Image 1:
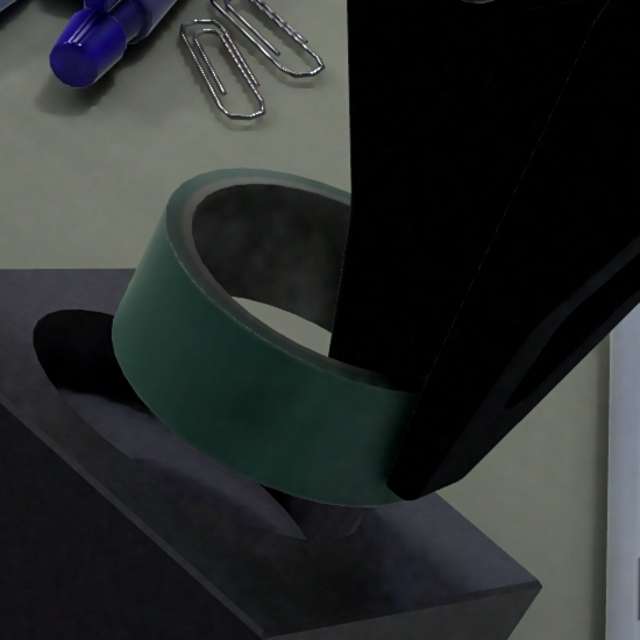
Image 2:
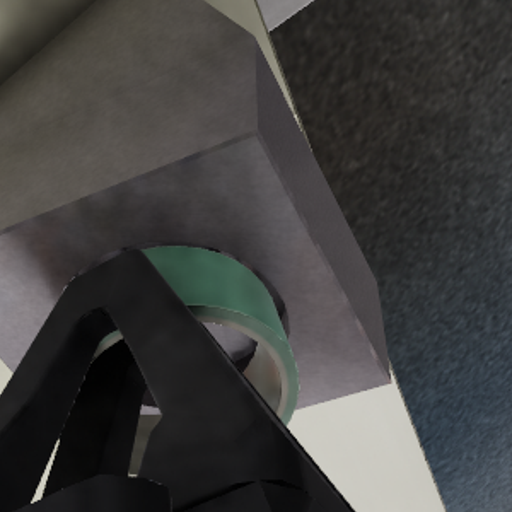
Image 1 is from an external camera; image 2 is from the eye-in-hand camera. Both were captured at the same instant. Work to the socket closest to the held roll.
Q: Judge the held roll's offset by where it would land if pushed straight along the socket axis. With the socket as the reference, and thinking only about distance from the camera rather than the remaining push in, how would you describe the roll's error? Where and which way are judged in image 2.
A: Closer to the camera than the target
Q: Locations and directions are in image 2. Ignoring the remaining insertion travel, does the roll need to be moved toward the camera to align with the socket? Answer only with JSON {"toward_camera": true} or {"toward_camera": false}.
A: {"toward_camera": false}
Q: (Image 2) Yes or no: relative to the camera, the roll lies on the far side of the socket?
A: No
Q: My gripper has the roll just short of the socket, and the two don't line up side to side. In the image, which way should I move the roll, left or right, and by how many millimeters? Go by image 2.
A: Right, 1.5 mm
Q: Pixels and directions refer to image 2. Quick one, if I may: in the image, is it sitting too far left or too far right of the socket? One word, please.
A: left
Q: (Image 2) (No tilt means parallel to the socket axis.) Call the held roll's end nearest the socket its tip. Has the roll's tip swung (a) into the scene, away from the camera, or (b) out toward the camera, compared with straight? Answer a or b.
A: a
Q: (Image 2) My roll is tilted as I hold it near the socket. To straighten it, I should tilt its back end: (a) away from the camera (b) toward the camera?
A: a
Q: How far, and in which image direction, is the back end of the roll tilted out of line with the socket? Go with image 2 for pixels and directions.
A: 11° to the right
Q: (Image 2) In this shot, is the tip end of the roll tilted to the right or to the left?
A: It's tilted to the left.
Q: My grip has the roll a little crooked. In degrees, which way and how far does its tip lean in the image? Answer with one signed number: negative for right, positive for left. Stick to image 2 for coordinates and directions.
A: 11°
